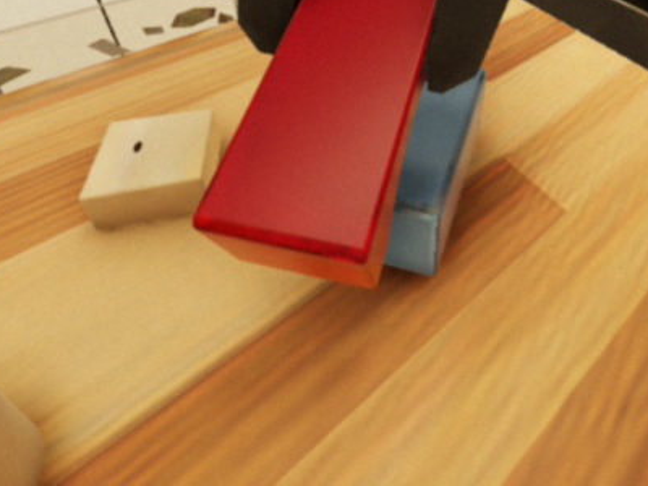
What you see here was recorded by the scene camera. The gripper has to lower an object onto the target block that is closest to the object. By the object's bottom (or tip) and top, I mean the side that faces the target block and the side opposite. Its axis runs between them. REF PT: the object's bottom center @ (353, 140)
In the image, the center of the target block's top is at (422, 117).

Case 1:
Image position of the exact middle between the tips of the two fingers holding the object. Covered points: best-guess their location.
(360, 70)
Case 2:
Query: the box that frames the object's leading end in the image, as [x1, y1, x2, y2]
[239, 31, 438, 289]
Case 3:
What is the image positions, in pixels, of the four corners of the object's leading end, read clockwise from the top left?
(336, 31), (438, 52), (376, 289), (239, 260)
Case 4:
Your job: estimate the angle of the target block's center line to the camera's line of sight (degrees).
45 deg
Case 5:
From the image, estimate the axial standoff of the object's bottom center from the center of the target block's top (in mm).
12 mm
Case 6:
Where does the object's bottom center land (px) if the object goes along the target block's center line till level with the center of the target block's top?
(356, 174)
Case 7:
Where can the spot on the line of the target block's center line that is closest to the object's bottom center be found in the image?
(423, 85)
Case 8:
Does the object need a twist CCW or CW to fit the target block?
It needs a 5° twist CW.
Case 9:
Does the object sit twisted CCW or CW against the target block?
It sits twisted 5° CCW.
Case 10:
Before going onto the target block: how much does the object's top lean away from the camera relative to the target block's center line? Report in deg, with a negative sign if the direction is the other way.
-21
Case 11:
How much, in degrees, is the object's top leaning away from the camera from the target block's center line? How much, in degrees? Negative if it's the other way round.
-21
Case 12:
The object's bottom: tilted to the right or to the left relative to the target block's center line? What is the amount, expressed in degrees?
right, 2 deg
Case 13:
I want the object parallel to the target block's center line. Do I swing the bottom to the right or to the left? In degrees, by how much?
left, 2 deg
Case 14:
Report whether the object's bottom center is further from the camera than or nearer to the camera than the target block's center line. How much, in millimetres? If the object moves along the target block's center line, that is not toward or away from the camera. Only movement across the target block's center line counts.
nearer, 19 mm
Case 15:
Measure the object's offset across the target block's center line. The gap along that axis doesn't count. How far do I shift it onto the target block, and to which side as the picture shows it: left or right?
18 mm to the right
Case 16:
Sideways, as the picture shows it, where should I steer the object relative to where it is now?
Further right
